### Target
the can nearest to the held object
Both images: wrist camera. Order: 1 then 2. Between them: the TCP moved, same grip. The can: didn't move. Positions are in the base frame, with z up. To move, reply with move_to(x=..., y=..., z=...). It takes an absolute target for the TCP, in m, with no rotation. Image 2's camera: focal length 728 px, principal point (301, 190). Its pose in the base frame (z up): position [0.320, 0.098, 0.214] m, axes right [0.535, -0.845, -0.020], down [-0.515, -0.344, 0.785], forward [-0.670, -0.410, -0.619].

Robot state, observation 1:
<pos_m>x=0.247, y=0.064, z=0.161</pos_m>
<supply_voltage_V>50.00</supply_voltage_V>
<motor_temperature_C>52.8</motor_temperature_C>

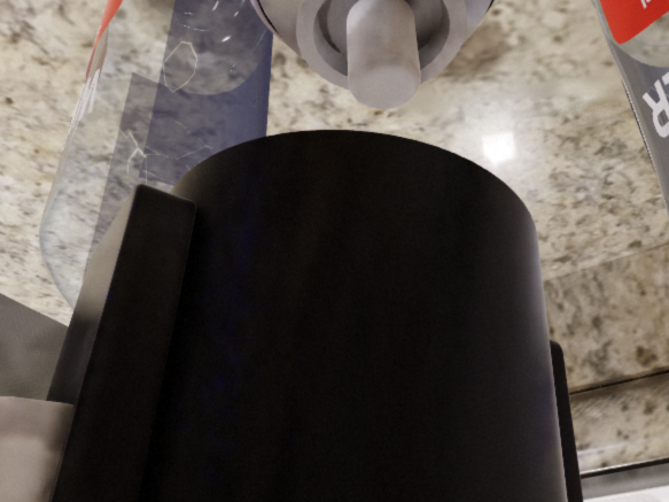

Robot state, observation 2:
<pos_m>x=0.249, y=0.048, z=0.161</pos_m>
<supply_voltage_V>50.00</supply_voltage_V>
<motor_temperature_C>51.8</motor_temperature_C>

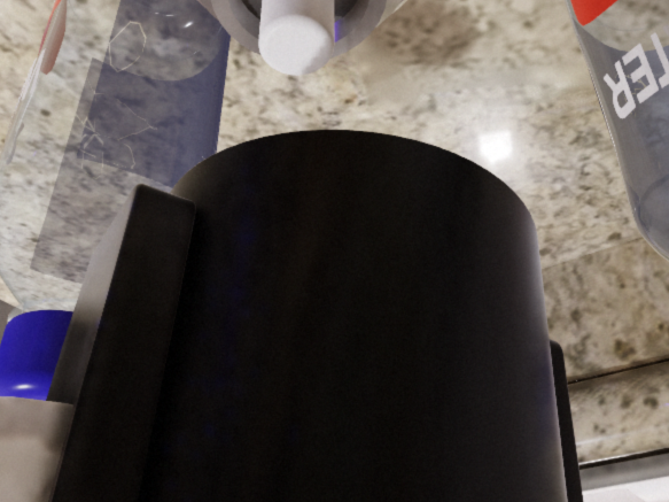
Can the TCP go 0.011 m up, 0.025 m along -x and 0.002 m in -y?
move_to(x=0.224, y=0.046, z=0.172)

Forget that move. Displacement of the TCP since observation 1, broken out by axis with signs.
x=0.002, y=-0.016, z=0.000

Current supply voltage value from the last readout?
50.00 V
